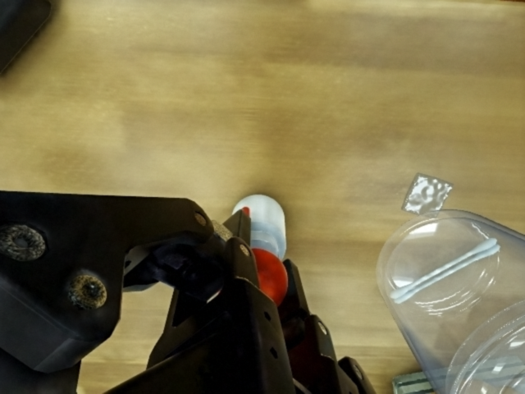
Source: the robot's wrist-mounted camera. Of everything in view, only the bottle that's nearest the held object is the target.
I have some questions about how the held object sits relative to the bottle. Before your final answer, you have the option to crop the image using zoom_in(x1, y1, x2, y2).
zoom_in(200, 210, 320, 330)
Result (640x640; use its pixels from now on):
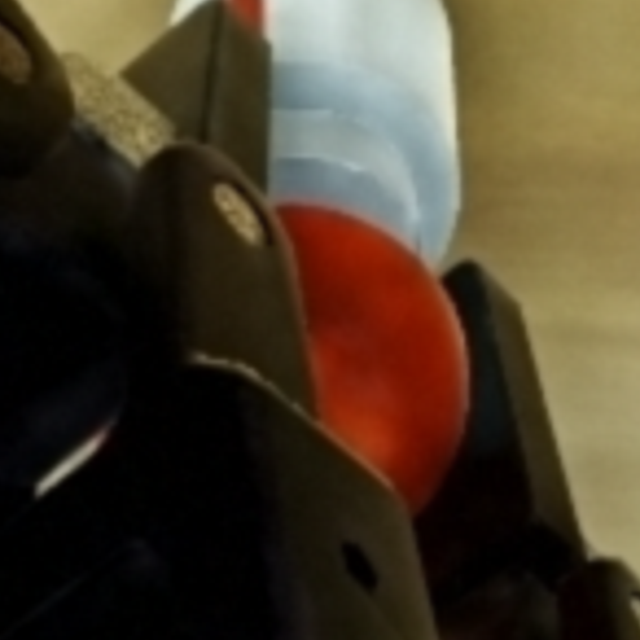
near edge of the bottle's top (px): (307,155)
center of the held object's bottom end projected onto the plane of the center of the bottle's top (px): (285,248)
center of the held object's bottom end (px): (279,364)
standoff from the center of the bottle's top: 17.9 mm
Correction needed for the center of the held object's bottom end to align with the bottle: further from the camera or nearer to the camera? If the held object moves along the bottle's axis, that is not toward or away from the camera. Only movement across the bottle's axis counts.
further
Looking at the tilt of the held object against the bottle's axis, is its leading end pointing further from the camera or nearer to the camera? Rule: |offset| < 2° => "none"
none
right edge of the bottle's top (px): (423,269)
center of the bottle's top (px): (302,264)
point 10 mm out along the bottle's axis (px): (300,326)
